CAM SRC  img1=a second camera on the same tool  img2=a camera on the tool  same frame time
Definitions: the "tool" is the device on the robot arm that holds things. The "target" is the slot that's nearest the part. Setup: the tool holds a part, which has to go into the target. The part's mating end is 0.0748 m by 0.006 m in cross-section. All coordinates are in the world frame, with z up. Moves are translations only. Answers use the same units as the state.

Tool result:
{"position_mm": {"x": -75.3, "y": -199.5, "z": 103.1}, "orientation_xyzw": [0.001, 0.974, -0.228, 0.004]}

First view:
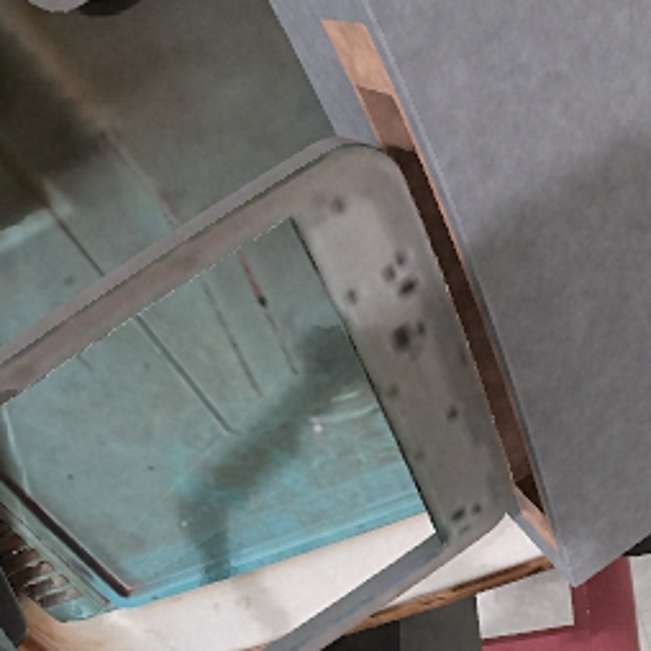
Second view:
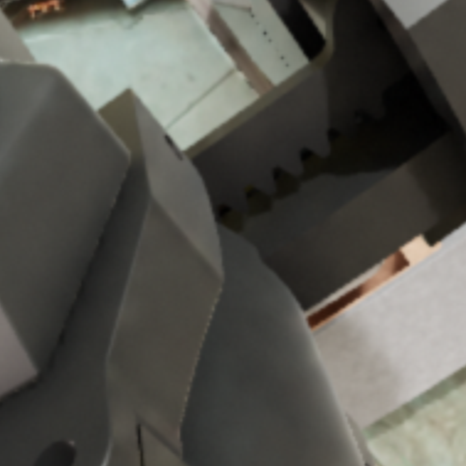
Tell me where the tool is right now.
{"x": -75.3, "y": -199.5, "z": 103.1}

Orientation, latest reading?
[0.001, 0.974, -0.228, 0.004]

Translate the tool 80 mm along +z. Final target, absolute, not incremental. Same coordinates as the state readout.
{"x": -75.3, "y": -199.5, "z": 183.1}
